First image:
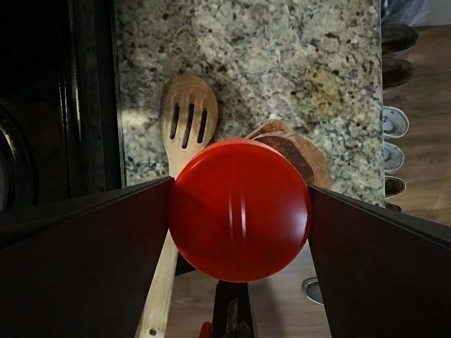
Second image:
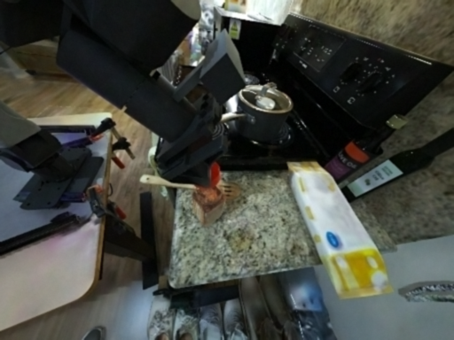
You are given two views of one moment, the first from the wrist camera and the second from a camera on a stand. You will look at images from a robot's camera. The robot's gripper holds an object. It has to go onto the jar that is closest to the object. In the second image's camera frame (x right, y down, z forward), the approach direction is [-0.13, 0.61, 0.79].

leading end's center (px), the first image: [237, 200]
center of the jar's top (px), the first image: [278, 184]
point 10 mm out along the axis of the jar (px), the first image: [283, 186]
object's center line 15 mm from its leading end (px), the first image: [238, 211]
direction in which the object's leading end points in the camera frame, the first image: [0.02, -0.18, 0.98]
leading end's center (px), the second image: [206, 176]
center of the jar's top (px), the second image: [209, 186]
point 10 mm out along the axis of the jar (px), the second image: [209, 183]
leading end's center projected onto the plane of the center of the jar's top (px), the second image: [206, 178]
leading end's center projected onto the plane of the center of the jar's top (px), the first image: [237, 198]
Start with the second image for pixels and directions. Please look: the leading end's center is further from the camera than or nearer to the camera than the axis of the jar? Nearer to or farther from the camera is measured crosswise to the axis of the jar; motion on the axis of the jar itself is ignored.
further
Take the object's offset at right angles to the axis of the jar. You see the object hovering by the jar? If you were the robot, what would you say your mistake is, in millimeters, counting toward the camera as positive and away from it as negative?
-19.5 mm
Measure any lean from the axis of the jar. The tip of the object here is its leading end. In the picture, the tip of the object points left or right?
right
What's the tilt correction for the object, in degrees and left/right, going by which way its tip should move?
8° left
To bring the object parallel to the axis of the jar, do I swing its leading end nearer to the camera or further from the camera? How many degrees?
0°
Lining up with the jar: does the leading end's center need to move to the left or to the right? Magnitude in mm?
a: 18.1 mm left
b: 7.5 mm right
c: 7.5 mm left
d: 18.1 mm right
b
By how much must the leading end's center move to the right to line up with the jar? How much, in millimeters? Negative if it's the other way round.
7.5
